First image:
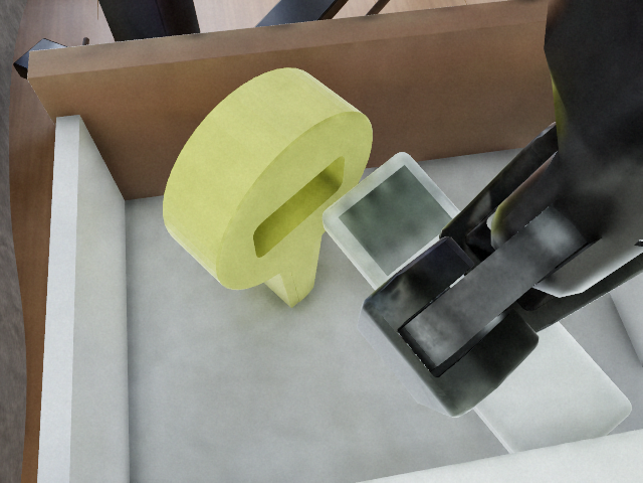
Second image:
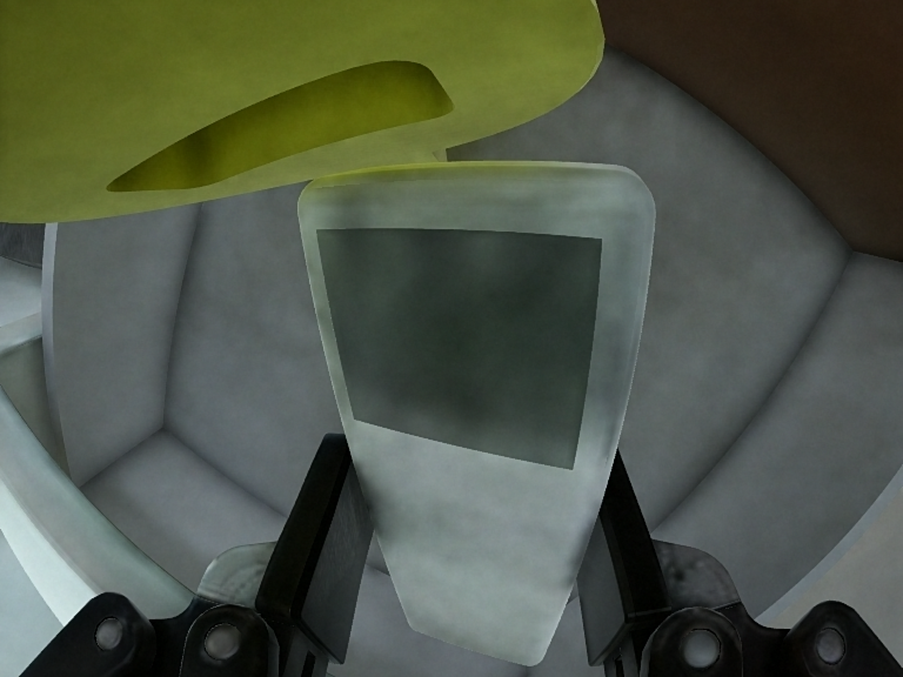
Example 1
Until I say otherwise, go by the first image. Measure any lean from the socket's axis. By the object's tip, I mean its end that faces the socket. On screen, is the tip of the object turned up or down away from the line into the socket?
up
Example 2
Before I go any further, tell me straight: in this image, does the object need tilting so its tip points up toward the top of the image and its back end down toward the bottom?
No
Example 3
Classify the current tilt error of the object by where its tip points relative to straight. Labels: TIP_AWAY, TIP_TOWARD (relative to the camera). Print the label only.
TIP_TOWARD
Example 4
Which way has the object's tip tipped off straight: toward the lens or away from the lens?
Toward the lens, by 6°.
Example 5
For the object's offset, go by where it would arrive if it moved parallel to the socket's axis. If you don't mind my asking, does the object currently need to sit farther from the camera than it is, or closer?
closer
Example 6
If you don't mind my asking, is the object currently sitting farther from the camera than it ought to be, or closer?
farther
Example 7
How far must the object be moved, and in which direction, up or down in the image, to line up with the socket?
20.2 mm down
